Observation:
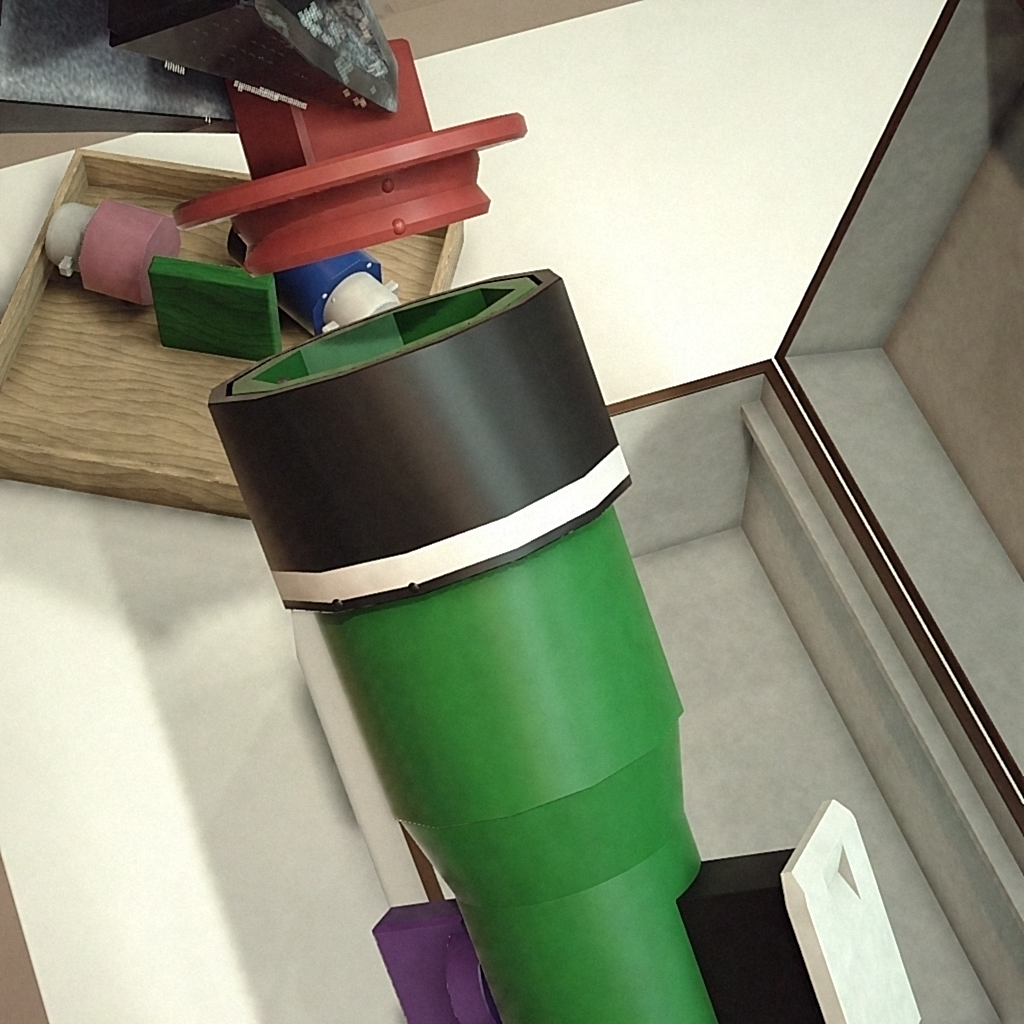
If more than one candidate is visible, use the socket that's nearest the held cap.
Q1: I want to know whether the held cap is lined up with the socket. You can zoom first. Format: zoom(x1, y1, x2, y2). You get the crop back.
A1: zoom(150, 0, 750, 600)
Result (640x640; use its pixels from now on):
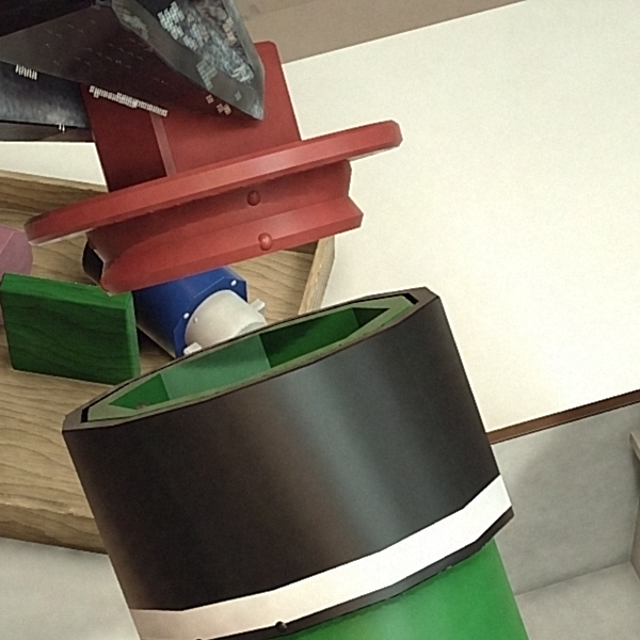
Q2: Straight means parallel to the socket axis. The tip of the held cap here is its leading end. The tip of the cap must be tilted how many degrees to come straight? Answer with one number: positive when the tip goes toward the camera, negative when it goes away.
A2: -4°
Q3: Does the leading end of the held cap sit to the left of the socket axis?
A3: no
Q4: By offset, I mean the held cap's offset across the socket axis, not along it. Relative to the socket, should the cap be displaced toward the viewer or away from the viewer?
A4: Away from the viewer
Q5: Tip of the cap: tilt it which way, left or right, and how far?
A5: 4° to the right
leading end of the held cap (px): (235, 261)
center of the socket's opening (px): (248, 356)
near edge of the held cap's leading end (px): (237, 262)
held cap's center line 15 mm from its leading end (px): (208, 163)
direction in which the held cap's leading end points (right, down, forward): [0.26, 0.95, 0.14]
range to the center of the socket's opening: 36.8 cm
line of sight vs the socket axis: 83°
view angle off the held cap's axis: 89°
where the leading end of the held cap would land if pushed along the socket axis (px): (267, 351)
